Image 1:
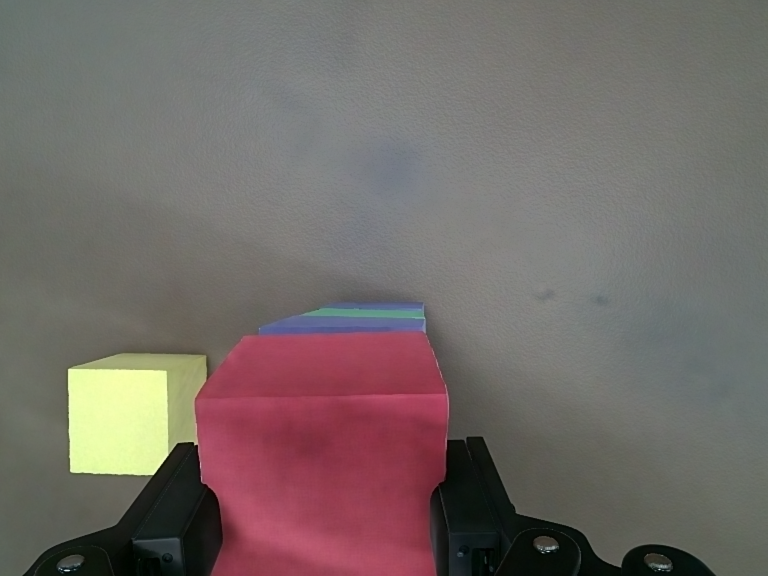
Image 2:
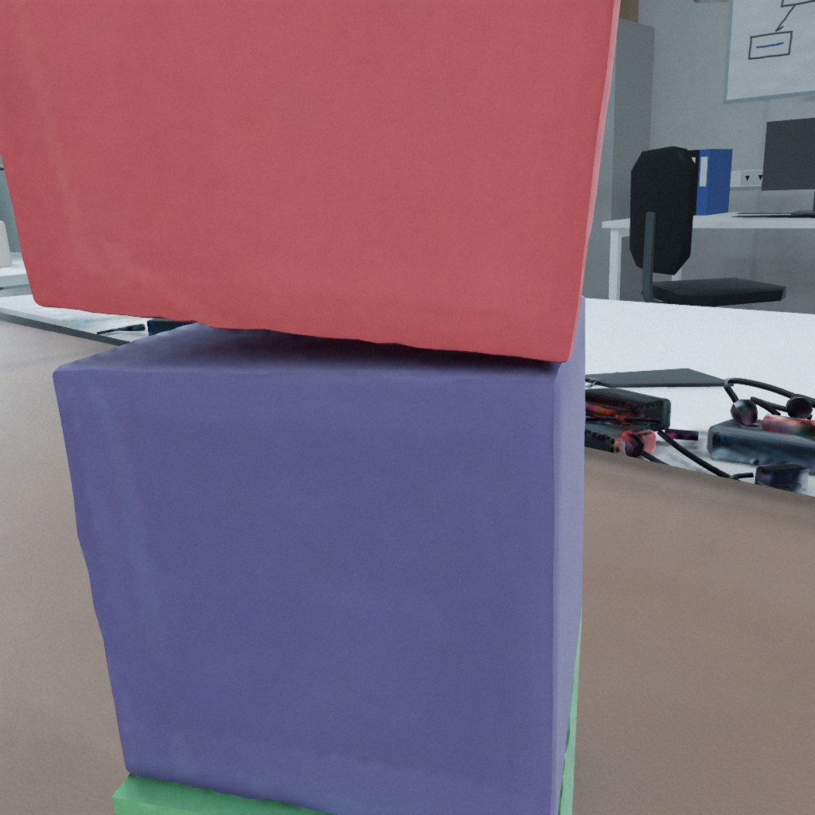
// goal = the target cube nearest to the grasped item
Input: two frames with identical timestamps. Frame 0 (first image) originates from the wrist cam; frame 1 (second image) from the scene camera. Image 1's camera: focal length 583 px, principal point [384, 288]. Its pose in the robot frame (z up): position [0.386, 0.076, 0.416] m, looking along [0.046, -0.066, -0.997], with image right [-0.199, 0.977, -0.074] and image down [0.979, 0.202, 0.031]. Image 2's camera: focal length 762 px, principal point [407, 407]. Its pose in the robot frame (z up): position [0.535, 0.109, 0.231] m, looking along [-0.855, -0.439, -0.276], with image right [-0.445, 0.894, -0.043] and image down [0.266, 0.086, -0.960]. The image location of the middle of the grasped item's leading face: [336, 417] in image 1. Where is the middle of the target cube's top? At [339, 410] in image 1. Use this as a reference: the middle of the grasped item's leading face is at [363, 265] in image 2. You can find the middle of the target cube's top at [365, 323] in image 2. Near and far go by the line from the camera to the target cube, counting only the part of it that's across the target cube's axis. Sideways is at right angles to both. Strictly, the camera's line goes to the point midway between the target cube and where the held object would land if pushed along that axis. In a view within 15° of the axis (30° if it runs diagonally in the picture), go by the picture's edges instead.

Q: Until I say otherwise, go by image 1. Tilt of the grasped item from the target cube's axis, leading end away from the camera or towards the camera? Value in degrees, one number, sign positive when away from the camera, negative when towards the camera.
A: -4
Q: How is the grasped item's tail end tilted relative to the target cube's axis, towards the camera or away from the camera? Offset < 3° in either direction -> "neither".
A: Away
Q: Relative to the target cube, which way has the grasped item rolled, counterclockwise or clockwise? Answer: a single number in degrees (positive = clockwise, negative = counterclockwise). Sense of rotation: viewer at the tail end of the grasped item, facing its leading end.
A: -1
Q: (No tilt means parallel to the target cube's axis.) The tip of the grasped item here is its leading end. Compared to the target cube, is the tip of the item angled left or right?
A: Left.
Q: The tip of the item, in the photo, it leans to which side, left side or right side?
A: left
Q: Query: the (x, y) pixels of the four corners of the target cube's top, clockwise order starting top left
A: [257, 324], [423, 326], [422, 498], [257, 493]
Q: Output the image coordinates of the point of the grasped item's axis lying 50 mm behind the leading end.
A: [327, 495]
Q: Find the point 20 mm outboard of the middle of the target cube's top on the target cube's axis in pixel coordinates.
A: [330, 425]
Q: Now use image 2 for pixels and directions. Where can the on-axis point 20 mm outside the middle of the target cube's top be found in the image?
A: [356, 176]
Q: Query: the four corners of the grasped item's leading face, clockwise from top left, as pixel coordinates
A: [32, 309], [252, 208], [590, 234], [572, 372]
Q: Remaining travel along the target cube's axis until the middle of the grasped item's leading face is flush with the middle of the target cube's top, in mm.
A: 8 mm
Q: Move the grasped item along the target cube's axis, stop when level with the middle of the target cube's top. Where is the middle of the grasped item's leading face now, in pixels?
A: [366, 323]
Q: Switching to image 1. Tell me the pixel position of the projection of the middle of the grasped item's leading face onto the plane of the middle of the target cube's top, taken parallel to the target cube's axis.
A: [340, 411]
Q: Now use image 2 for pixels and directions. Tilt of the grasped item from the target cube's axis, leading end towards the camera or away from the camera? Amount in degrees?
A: Away, 10°
